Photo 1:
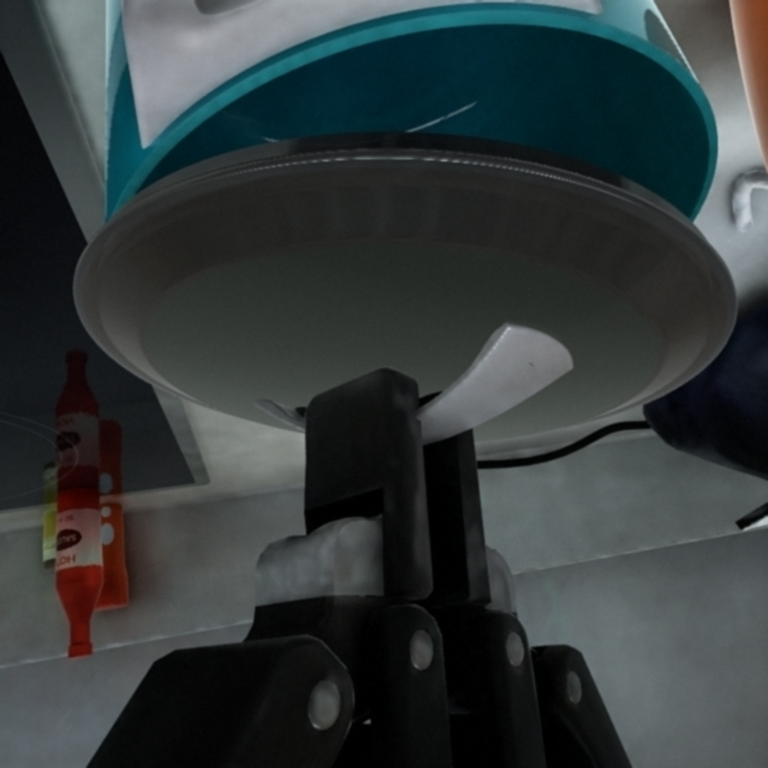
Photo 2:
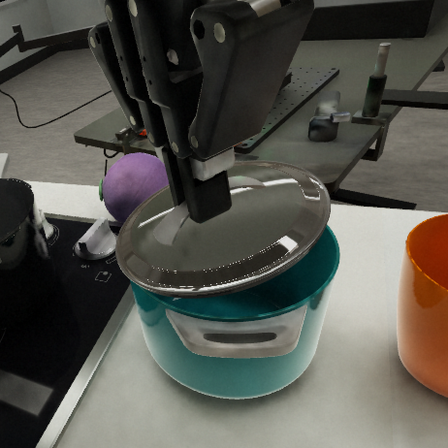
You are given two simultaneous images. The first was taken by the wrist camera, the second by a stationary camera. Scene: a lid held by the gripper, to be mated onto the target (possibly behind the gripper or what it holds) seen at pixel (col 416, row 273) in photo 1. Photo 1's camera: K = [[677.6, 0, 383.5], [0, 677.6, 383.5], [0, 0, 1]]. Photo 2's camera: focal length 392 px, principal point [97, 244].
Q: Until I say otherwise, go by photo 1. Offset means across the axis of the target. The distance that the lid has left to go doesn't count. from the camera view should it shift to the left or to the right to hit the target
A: to the right

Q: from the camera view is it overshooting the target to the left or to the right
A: to the left

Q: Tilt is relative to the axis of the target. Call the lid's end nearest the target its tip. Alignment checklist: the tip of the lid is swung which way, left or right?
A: right

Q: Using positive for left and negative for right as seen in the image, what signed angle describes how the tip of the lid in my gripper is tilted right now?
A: -13°
